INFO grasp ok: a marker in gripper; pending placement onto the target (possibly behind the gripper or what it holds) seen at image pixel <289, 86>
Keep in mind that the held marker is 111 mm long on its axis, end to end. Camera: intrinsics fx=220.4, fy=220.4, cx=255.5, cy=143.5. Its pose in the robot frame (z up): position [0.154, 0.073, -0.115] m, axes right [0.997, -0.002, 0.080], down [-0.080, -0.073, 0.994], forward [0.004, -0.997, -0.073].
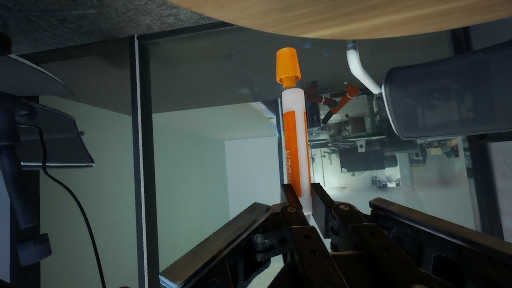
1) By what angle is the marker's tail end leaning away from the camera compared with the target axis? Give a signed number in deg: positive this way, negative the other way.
-5
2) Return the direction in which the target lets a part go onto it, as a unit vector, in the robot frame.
[0.00, 0.00, -1.00]
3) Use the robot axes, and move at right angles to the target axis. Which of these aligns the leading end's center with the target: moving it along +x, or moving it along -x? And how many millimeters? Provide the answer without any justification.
-x, 2.0 mm
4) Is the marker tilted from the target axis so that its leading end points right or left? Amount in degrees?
right, 1 deg
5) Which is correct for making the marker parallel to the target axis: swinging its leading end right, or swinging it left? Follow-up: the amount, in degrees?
left, 1 deg
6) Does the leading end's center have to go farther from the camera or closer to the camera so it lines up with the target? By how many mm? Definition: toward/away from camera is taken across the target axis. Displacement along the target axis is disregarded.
Hard to tell from this view: probably between 9.0 mm closer and 3.0 mm farther. A closer look or another angle would help.
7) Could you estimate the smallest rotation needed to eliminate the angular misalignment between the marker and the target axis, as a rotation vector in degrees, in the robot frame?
[5, 2, 0]
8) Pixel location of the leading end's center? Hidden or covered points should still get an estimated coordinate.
(292, 92)
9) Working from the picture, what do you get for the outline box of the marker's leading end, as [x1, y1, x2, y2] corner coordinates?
[281, 88, 303, 96]
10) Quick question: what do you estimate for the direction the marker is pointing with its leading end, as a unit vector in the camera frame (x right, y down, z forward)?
[-0.05, -0.99, 0.16]
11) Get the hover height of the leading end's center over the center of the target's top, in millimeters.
5.0 mm
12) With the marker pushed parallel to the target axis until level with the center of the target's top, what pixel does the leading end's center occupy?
(292, 86)
